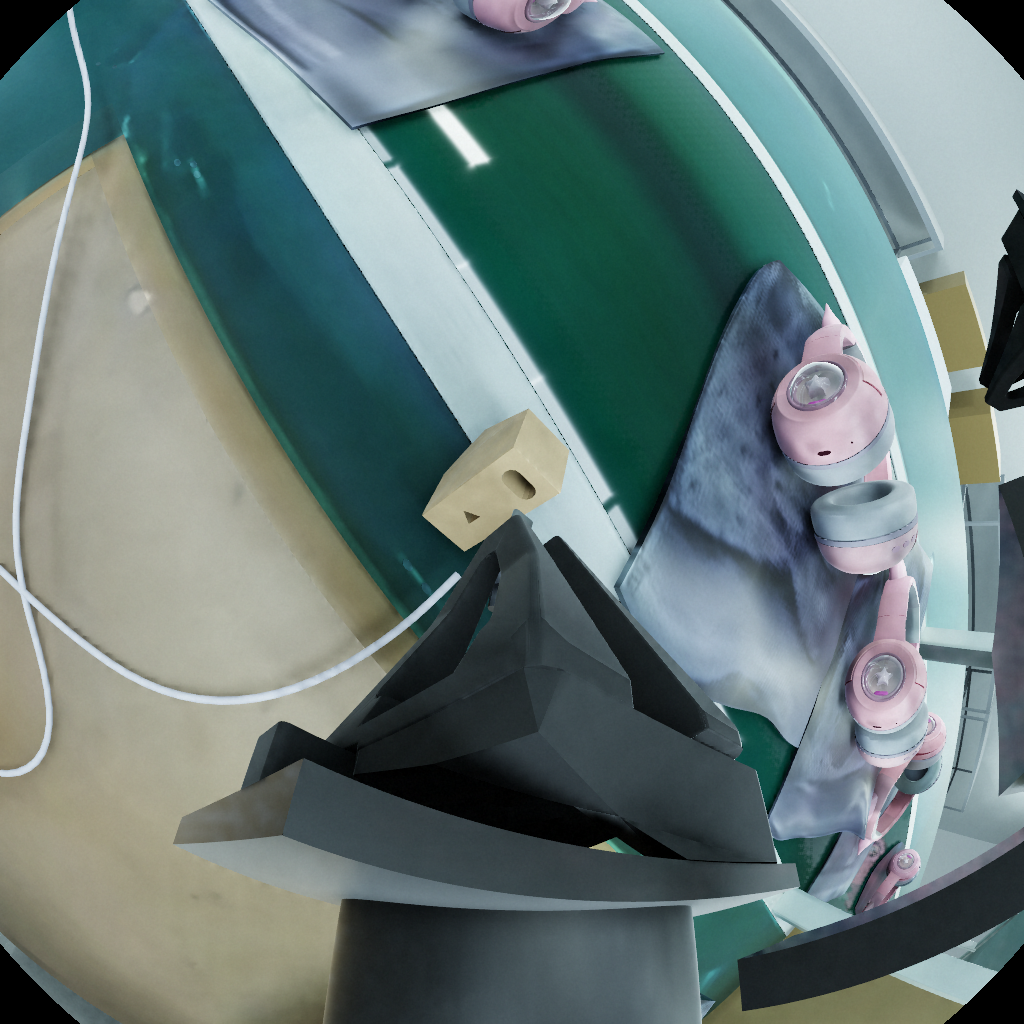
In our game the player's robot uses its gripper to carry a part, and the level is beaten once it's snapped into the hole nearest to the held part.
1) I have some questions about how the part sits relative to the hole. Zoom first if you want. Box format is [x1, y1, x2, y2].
[490, 440, 590, 540]
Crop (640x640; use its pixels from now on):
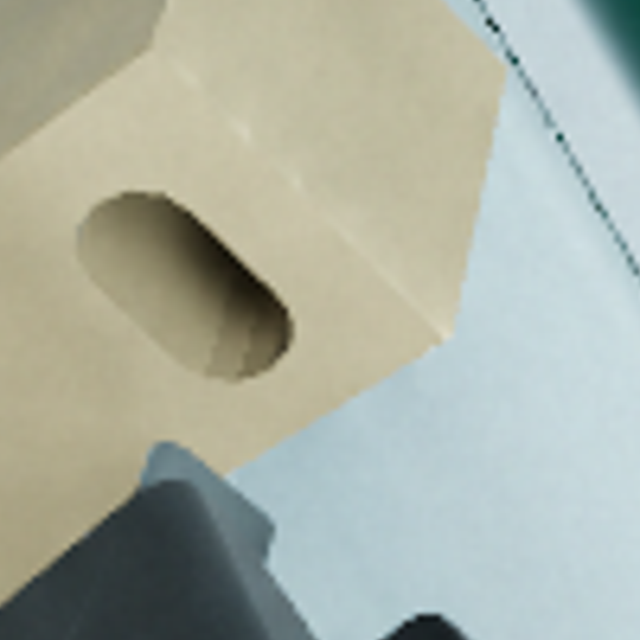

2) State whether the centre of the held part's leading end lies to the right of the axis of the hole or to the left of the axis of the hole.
Right

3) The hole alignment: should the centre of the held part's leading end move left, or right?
Left

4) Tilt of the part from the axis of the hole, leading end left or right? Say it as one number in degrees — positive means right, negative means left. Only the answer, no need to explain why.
0

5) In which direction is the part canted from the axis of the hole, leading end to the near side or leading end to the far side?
Near side

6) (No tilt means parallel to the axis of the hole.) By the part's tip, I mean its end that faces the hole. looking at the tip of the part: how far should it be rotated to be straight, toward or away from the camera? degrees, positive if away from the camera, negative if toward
+9°

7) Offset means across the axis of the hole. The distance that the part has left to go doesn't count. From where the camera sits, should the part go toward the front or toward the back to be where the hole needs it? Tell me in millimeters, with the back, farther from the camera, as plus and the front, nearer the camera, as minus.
-4 mm

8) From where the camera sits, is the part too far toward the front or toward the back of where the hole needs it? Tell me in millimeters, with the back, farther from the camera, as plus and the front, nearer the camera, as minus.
+4 mm
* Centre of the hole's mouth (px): x=183, y=288
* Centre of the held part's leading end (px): x=212, y=491
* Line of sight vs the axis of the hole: 39°
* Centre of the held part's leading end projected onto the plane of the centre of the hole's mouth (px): x=249, y=366
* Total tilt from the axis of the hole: 9°
